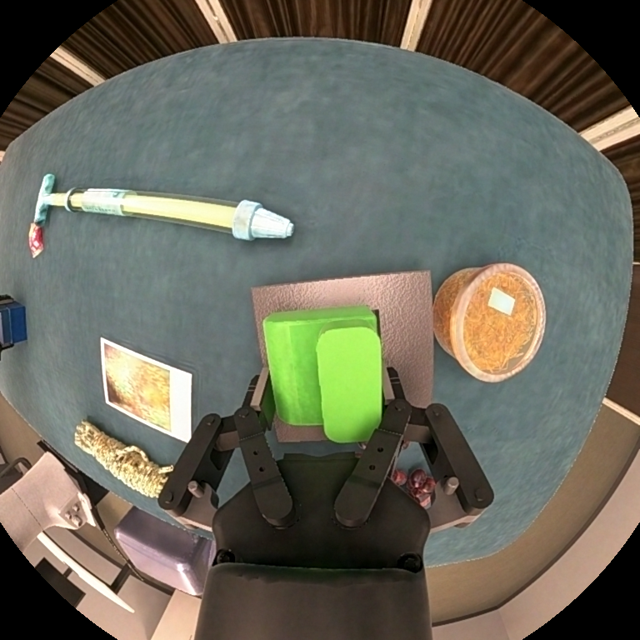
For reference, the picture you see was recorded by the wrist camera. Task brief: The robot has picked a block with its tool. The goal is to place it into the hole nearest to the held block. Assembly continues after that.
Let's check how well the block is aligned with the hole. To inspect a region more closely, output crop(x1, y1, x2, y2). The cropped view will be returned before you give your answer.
crop(200, 240, 430, 470)
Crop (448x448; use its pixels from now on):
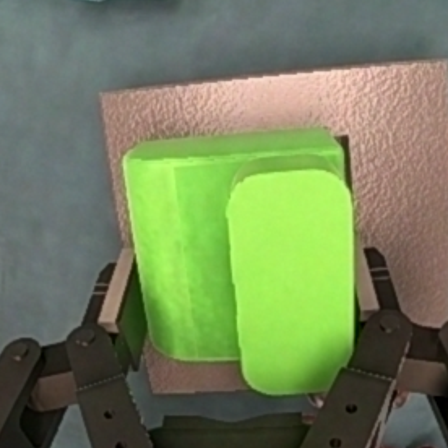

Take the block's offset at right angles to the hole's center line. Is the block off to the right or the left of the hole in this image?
The left

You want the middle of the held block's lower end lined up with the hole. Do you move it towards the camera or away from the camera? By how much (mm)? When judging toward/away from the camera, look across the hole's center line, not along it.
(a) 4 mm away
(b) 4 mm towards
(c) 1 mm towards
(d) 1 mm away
a

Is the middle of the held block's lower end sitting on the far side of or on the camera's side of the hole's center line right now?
camera's side

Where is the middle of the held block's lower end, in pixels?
[240, 223]

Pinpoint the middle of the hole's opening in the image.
[264, 233]

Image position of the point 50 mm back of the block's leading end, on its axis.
[230, 286]

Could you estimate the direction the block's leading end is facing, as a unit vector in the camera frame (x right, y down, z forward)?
[0.06, -0.19, 0.98]

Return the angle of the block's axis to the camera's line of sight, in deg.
19.0°

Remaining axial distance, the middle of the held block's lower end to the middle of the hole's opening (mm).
5 mm

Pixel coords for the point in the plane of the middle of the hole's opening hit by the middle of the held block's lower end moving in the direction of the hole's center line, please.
[241, 219]

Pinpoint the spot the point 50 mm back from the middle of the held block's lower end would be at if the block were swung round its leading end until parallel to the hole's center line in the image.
[230, 281]

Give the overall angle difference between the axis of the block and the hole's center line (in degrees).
1.8°
